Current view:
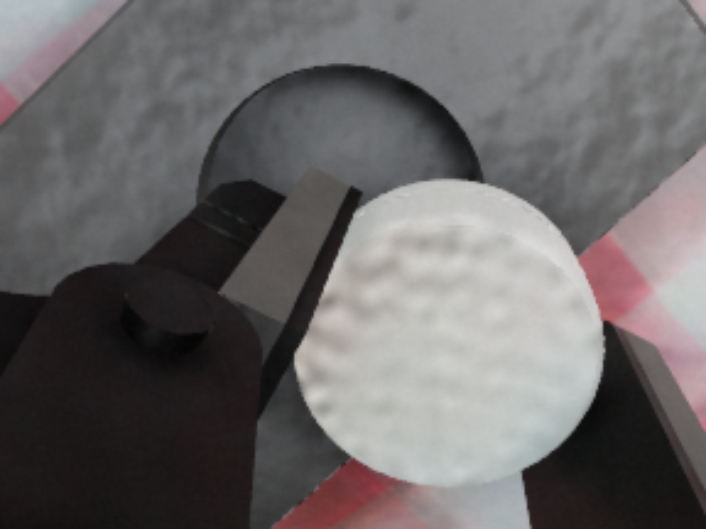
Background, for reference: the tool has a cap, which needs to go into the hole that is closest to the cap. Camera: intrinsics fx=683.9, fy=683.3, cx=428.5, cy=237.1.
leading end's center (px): (447, 311)
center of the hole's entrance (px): (344, 212)
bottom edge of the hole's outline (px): (348, 347)
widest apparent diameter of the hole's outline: 291 px
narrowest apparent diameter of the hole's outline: 282 px
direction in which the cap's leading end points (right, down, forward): [0.01, -0.34, 0.94]
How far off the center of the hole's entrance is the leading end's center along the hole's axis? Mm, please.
Can't tell exactly when looking along the axis: roughly 8 to 19 mm. A look from the side would help.
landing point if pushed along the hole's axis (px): (437, 287)
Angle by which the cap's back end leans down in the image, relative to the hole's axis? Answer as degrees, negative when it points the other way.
+7
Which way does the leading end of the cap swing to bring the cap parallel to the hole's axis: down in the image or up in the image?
down
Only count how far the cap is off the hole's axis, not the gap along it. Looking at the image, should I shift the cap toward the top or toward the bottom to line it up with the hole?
Shift it toward the top of the image.
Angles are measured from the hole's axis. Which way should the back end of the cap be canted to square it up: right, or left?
It should be canted right.
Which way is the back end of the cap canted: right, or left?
It's canted left.
